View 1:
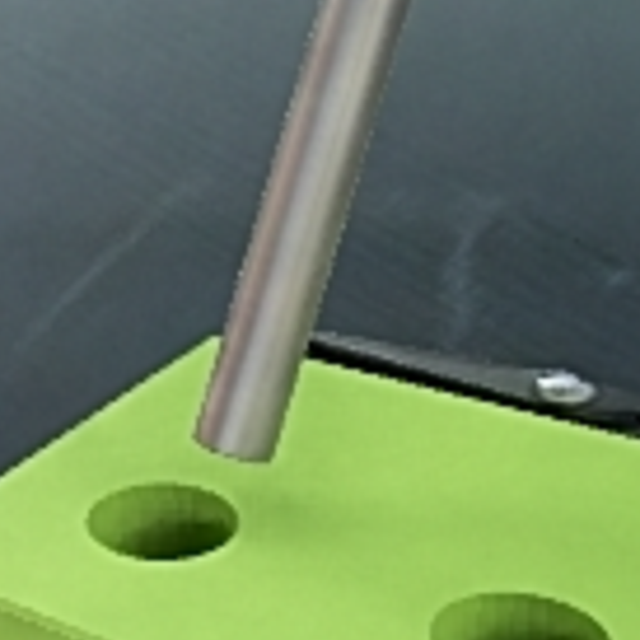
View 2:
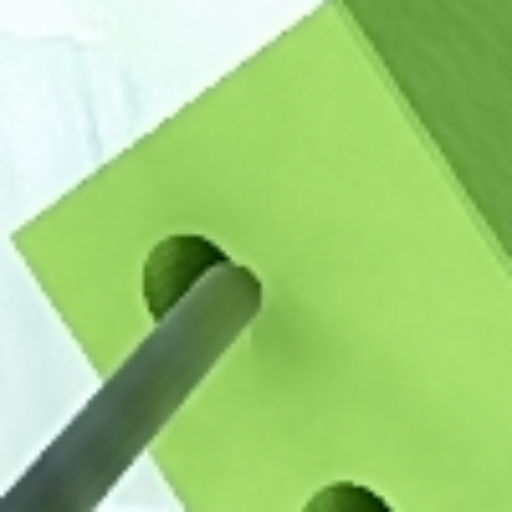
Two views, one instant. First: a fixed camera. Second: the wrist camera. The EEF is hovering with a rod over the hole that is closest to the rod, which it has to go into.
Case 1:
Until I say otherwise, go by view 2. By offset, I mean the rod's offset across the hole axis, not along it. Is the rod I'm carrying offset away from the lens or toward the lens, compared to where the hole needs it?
It's offset toward the lens.
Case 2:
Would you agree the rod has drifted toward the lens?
Yes
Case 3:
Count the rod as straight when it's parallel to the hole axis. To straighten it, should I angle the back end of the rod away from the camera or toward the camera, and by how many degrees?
Away from the camera, 23 degrees
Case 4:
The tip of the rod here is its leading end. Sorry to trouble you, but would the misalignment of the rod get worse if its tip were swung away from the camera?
Yes
